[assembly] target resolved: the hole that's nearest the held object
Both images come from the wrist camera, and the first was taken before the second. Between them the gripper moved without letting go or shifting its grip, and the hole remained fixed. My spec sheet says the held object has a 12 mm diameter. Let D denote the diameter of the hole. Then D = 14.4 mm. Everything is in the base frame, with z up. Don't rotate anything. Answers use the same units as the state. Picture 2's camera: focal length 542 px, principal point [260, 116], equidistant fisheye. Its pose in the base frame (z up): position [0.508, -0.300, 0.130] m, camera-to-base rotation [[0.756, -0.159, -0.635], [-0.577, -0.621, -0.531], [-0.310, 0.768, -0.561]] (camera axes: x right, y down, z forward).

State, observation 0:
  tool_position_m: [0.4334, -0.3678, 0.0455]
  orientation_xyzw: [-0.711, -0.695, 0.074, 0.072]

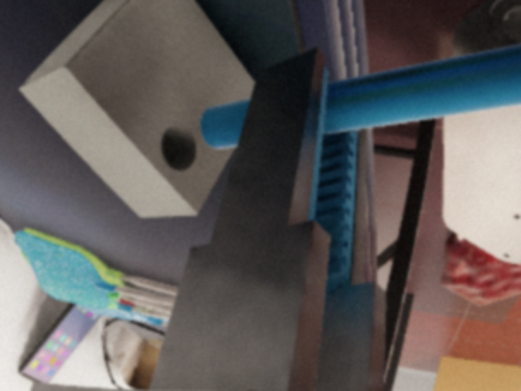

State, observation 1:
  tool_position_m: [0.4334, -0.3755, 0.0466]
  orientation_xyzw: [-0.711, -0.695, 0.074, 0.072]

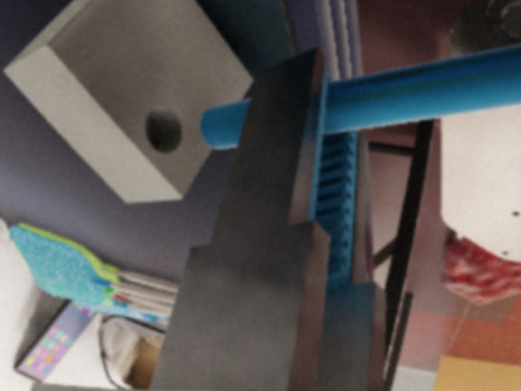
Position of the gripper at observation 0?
[0.4334, -0.3678, 0.0455]

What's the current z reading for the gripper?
0.0466

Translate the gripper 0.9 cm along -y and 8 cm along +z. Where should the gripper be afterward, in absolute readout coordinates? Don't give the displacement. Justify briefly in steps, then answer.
Now at [0.4334, -0.3755, 0.0466]
Move by [0.0000, -0.0090, 0.0800]
x: 0.4334 + 0.0000 = 0.4334
y: -0.3755 - 0.0090 = -0.3845
z: 0.0466 + 0.0800 = 0.1266
Answer: [0.4334, -0.3845, 0.1266]
